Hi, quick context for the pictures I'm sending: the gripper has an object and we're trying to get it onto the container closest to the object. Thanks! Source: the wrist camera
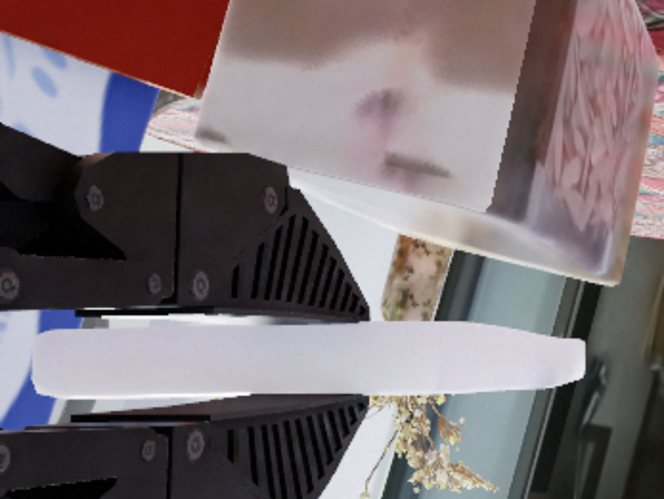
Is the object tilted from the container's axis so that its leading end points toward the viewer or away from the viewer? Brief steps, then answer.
If it were straight, the object would be seen about 93° from end-on
It's seen about 88° from end-on
Its tail end leans 93 - 88 = 5° toward the viewer, so its leading end points away from the viewer
So: away

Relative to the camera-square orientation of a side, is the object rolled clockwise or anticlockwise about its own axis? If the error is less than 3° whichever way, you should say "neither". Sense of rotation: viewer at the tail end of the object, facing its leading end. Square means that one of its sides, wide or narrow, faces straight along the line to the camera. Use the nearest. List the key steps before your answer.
Across its leading end, its midline runs from (217, 335) to (497, 326)
Square to the camera, that would run from (191, 333) to (501, 329)
So it's rolled about 25° anticlockwise
So: anticlockwise

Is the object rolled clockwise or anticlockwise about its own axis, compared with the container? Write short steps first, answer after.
Across its leading end, its midline runs from (217, 335) to (497, 326)
Matched to the container, that would run from (223, 335) to (494, 326)
So it's rolled about 4° clockwise
So: clockwise

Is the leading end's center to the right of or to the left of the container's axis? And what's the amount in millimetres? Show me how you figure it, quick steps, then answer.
Leading end at (354, 331), container at (443, 229)
Gap along the axis ≈ 41.7 mm
Pushed straight on, it lands at (389, 211)
Its miss has a component of 56.8 px to the left
Scale that way ≈ 2.98 px/mm
Offset = 56.8 / 2.98 = 19.1 mm
So: 19.1 mm left

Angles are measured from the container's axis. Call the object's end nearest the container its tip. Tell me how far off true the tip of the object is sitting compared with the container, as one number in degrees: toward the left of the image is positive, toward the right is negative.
15°

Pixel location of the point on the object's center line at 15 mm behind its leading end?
(353, 376)

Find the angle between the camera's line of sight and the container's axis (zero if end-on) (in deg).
85

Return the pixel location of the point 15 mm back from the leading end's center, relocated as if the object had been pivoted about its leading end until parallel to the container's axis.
(341, 375)

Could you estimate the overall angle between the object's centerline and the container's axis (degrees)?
16
